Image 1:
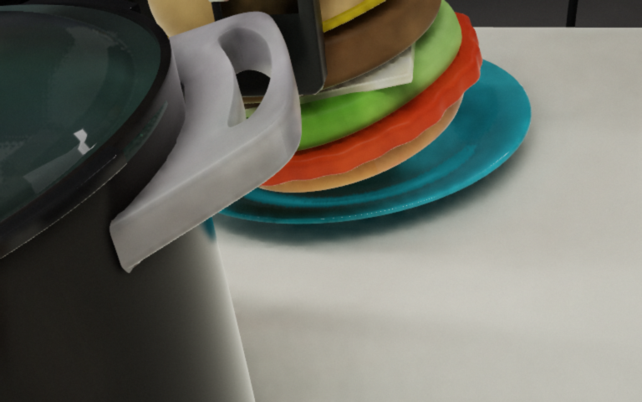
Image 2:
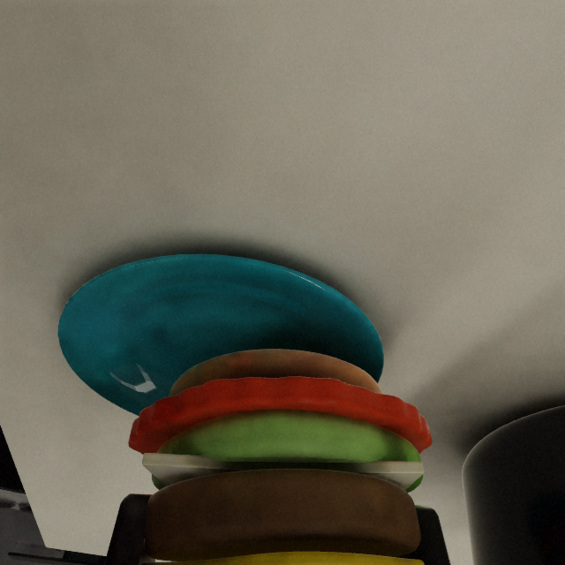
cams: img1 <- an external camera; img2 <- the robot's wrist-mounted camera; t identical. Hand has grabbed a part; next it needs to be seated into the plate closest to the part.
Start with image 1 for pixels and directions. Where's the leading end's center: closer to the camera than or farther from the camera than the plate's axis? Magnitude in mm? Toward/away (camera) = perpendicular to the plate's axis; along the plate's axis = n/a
16 mm closer
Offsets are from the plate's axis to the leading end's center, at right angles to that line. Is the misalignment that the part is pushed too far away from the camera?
No
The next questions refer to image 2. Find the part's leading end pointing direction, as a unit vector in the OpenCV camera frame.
[-0.01, -0.80, 0.59]
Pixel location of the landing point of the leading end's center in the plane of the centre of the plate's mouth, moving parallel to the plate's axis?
[278, 368]
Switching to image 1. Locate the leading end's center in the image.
[346, 126]
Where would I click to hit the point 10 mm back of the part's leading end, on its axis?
[334, 93]
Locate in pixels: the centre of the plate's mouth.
[347, 127]
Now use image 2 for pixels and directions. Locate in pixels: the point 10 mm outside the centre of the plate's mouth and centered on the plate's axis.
[221, 398]
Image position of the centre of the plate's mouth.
[227, 368]
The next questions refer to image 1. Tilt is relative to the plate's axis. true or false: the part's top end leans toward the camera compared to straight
true
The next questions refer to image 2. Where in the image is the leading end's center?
[275, 392]
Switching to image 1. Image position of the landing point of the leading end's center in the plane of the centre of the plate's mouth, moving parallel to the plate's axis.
[351, 154]
